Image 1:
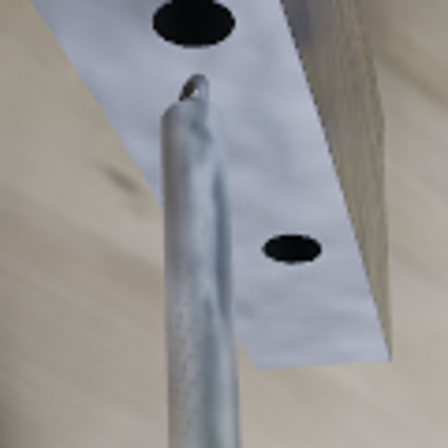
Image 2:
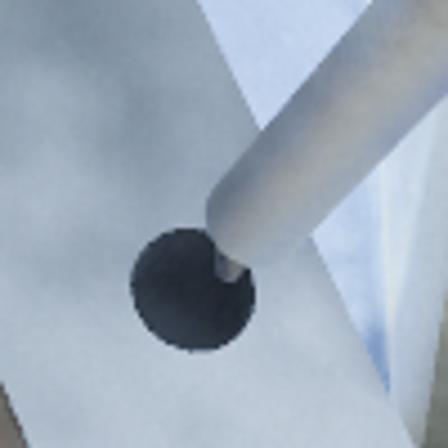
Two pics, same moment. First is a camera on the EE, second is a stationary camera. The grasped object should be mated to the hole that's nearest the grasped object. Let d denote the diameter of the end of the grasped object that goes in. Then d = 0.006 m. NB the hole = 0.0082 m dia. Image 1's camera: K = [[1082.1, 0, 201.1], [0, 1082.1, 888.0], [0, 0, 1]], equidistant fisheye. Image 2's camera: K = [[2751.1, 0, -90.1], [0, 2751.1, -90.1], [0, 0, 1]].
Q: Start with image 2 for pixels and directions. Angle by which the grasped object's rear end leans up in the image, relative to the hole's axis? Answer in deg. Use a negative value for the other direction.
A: 2
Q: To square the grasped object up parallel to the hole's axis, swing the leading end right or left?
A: right
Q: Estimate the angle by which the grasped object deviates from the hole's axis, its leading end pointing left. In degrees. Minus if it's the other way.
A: 3
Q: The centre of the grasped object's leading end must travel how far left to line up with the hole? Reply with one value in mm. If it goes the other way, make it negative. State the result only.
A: 0.0
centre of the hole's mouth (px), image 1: x=193, y=22
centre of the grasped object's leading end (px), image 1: x=191, y=79
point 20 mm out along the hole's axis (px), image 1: x=187, y=172
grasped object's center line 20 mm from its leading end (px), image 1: x=197, y=240
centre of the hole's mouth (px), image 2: x=193, y=289
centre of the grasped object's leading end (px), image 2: x=225, y=249
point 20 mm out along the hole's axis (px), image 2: x=276, y=191
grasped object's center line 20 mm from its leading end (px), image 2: x=334, y=131
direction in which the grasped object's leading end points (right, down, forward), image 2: [-0.19, 0.43, 0.88]
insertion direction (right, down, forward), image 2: [-0.14, 0.40, 0.90]
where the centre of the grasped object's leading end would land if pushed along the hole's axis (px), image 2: x=193, y=287
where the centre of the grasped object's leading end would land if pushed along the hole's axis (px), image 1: x=193, y=21
